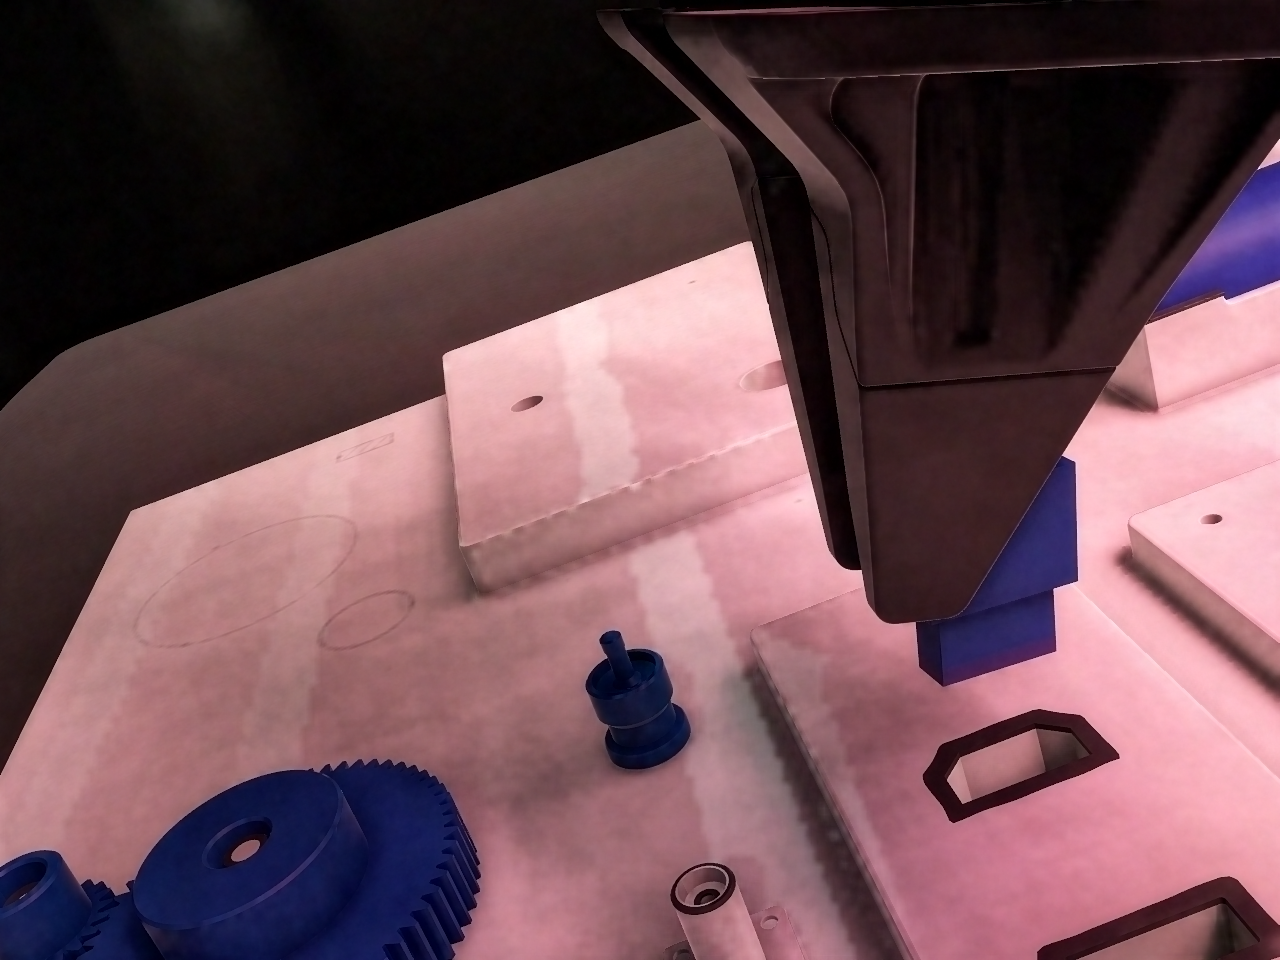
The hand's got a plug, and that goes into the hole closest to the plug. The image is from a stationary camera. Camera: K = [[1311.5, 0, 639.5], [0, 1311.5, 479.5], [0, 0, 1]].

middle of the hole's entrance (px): x=1011, y=757
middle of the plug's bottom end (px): x=983, y=655
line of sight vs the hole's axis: 51 degrees
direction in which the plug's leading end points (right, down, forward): [0.14, 0.93, 0.35]
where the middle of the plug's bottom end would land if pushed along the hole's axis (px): x=1007, y=750
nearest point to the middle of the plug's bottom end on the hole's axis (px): x=987, y=662

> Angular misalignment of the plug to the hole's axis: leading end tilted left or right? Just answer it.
left

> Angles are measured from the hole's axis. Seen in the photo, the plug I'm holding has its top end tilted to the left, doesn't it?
No

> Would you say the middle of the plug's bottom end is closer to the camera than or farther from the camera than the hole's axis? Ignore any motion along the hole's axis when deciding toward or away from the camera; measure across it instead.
farther

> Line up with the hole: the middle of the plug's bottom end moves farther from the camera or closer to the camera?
closer

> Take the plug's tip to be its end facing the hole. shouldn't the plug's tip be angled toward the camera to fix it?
no

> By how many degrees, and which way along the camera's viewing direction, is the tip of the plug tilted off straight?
5° toward the camera
